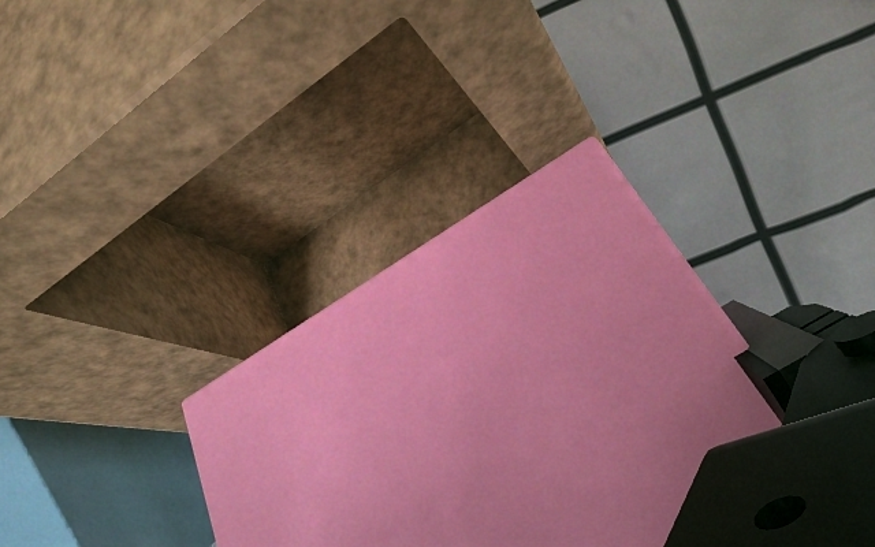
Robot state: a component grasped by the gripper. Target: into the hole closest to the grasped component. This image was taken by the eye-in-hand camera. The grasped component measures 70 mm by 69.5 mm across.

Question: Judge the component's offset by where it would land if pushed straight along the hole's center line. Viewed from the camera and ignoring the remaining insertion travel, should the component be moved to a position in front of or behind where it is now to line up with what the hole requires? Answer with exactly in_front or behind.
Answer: in_front
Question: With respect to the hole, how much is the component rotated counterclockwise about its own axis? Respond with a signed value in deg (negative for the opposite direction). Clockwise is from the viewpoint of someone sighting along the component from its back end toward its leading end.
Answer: -4
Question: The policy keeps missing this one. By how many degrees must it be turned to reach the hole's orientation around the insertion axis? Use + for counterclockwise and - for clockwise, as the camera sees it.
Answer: 4°
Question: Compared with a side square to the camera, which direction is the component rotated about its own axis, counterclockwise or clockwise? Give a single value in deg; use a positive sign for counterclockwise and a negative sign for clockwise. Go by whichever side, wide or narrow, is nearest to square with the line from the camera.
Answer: 12
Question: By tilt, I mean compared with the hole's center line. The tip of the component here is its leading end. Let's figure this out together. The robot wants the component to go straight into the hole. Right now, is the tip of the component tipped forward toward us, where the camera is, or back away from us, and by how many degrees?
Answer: Back away from us, 3 degrees.
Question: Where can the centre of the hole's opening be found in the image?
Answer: (337, 250)
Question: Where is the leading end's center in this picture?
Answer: (462, 337)
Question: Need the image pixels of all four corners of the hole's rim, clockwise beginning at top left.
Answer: (22, 309), (402, 14), (558, 208), (302, 373)
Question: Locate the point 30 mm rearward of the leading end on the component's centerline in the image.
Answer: (540, 492)
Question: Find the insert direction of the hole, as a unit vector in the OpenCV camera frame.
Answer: [-0.39, -0.81, 0.44]
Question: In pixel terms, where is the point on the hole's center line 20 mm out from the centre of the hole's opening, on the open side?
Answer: (376, 344)
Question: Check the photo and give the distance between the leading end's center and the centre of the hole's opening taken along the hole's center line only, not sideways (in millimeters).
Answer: 21.7 mm
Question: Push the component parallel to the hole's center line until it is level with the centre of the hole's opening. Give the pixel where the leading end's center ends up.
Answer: (417, 243)
